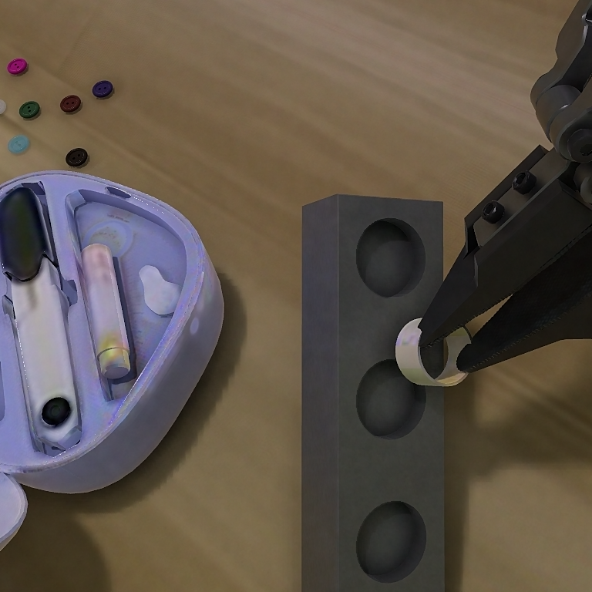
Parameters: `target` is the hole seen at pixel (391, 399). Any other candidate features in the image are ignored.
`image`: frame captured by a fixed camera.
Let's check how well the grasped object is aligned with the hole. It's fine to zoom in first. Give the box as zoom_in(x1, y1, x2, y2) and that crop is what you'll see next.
zoom_in(280, 190, 560, 470)
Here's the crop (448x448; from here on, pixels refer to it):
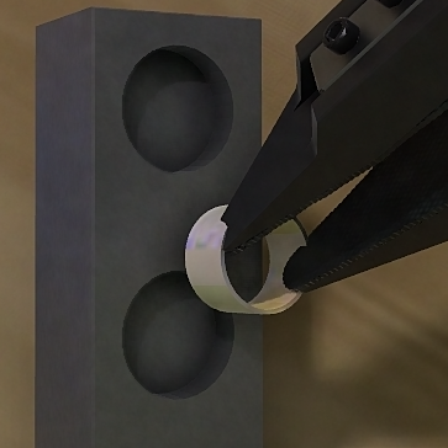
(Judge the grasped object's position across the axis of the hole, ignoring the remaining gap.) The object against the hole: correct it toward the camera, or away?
toward the camera
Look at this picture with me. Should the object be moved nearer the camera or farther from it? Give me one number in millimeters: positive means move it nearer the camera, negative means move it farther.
+5 mm
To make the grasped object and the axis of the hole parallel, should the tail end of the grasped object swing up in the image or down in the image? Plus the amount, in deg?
4° down
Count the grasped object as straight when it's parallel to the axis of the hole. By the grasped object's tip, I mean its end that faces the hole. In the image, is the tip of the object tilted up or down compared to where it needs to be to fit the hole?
down
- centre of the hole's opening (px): (179, 334)
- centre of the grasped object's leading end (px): (230, 258)
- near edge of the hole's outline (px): (122, 326)
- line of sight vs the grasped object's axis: 36°
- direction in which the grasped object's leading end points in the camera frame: [-0.43, 0.08, 0.90]
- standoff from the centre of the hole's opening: 5 mm
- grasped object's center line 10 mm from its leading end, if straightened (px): (261, 261)
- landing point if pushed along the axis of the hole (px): (215, 257)
